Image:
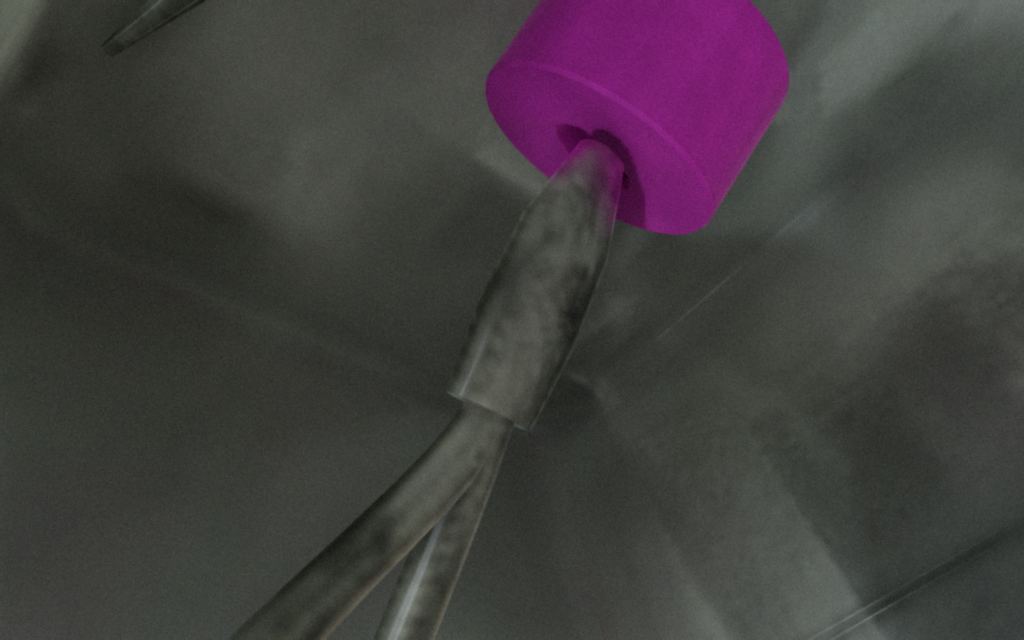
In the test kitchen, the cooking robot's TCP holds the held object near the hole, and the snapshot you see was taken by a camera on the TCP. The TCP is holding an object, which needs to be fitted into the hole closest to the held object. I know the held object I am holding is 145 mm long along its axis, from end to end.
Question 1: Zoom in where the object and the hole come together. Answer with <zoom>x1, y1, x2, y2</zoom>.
<zoom>330, 0, 930, 600</zoom>
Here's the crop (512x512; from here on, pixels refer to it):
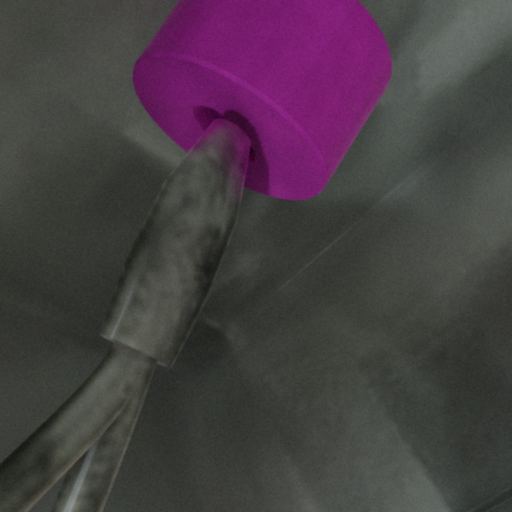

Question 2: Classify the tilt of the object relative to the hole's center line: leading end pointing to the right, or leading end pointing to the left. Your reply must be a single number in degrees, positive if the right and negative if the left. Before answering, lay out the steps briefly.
Leading end at (232,132)
50 mm back along its center line: (88,461)
If it were straight, that would be at (36,430)
The difference has a component of 59.6 px to the right
At about 7.59 px/mm, that's 59.6 / 7.59 = 7.9 mm
Its rear end leans asin(7.9 / 50) = 9° that way, so its leading end points to the left
=> -9

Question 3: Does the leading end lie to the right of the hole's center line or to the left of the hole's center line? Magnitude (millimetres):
0.8 mm right

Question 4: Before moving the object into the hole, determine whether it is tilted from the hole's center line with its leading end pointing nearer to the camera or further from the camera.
further

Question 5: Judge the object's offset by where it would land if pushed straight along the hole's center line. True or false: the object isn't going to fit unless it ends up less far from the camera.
False

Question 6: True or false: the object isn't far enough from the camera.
True
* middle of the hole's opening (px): (224,134)
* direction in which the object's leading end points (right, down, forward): [0.40, -0.90, 0.19]
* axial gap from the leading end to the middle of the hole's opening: 2.9 mm
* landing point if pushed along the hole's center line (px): (243,116)
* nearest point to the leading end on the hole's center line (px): (214,149)
